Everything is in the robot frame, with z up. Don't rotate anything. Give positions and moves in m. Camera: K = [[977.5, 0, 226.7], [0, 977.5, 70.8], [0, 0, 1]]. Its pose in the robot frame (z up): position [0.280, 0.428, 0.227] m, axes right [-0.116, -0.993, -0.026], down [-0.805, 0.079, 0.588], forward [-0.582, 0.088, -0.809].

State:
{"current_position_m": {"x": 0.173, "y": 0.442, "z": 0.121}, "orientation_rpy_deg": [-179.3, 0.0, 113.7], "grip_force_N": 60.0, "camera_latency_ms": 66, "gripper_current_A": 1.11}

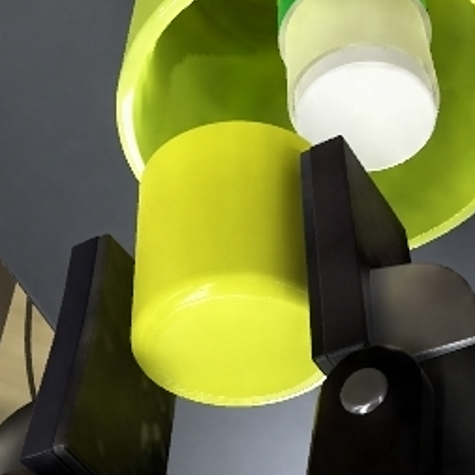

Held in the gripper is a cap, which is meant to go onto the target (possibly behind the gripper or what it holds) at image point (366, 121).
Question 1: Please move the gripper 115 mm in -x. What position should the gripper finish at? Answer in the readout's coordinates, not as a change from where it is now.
{"x": 0.058, "y": 0.442, "z": 0.121}
